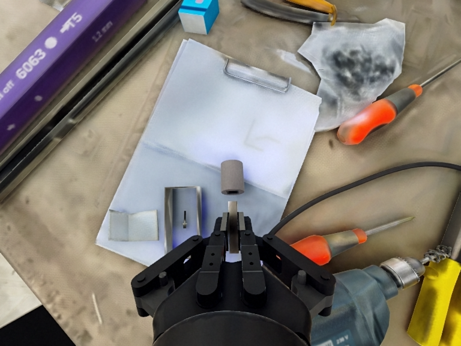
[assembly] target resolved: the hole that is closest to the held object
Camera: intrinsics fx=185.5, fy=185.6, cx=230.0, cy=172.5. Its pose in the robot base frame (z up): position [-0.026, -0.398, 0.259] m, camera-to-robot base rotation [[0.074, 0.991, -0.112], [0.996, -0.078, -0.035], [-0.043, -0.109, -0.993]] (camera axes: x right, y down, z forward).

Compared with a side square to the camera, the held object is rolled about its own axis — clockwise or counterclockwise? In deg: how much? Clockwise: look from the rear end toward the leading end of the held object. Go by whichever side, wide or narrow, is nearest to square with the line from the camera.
Hard to tell from this view: somewhere between 22° clockwise and 32° counterclockwise. I'd look again from closer, or from another side.
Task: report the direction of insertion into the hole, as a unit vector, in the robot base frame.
[-0.97, 0.03, -0.26]
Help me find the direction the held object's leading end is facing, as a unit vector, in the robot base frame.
[-0.97, 0.03, -0.25]
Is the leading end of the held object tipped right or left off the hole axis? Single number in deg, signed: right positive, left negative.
0
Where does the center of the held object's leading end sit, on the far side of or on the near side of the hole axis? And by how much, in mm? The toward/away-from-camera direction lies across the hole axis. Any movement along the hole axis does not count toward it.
Unclear from this view: somewhere between 3 mm to the near side and 15 mm to the far side. A closer look or another angle would help.
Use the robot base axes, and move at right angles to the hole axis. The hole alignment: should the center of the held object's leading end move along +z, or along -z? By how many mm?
Can't tell exactly from this view: somewhere between 5 mm -z and 14 mm +z. A closer look or another angle would help.
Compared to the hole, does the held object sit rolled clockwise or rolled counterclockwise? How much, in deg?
Hard to tell from this view: probably between 27° clockwise and 26° counterclockwise. I'd look again from closer, or from another side.
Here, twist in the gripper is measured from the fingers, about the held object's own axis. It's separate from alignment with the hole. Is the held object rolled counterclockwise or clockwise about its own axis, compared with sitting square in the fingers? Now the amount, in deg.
Hard to tell from this view: probably between 37° clockwise and 17° counterclockwise. A closer look or another angle would help.
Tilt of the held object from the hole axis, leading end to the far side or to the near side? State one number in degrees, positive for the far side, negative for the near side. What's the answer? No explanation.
-1
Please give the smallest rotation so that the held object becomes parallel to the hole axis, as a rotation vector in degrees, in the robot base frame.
[0, -1, 0]
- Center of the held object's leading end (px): (232, 202)
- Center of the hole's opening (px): (232, 192)
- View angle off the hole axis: 74°
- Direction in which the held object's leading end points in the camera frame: [-0.03, -0.93, 0.36]
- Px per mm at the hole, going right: 0.9
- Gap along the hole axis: 11 mm
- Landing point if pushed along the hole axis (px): (232, 192)
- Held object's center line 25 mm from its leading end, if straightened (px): (233, 224)
